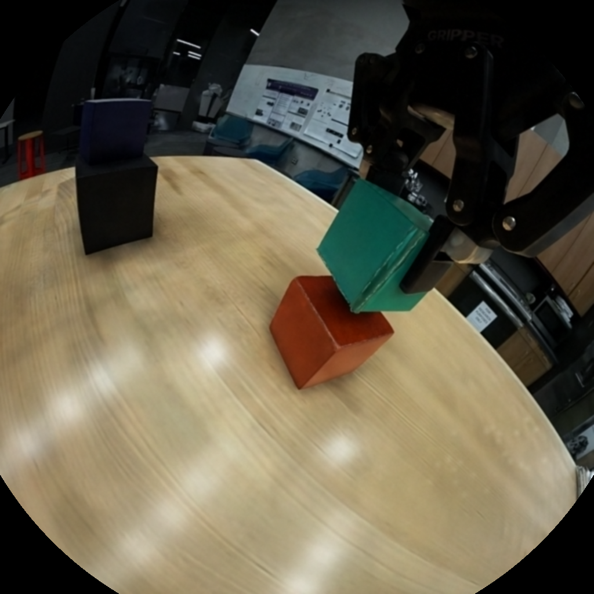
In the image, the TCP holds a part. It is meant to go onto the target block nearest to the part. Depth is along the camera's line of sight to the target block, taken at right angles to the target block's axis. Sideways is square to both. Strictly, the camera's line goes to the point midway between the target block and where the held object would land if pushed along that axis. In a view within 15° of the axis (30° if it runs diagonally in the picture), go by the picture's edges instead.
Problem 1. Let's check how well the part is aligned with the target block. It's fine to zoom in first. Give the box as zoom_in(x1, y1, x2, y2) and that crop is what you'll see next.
zoom_in(220, 150, 430, 360)
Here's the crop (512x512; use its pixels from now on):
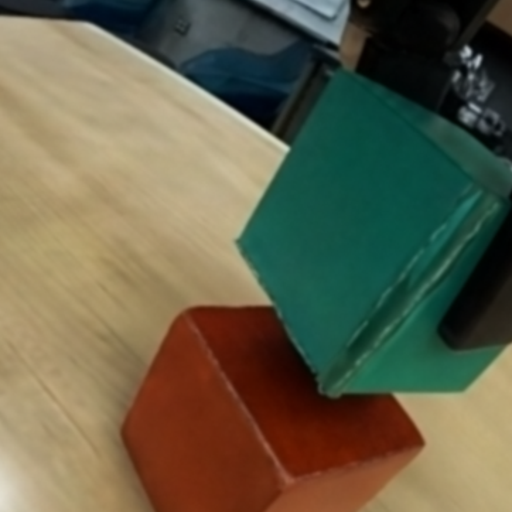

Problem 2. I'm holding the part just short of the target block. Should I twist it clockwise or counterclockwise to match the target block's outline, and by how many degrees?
Counterclockwise, 6 degrees.

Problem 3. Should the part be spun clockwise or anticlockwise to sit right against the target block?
anticlockwise

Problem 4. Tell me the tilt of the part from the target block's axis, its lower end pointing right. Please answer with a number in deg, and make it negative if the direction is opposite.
-1

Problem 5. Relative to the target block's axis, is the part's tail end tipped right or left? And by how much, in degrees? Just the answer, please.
right, 1 deg

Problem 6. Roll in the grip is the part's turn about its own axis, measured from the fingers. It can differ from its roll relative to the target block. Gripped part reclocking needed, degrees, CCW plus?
-2°

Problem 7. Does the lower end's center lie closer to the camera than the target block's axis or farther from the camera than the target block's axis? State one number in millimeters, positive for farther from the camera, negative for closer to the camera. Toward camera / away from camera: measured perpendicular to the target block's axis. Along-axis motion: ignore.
0.5

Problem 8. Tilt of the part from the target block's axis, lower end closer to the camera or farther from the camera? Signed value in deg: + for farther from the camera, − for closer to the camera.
-1
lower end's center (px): (351, 319)
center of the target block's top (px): (311, 376)
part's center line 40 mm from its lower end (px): (457, 172)
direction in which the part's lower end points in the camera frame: [-0.39, 0.68, 0.62]
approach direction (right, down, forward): [-0.37, 0.68, 0.63]
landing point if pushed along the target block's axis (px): (311, 374)
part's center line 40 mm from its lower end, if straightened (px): (454, 170)
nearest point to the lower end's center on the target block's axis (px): (351, 321)
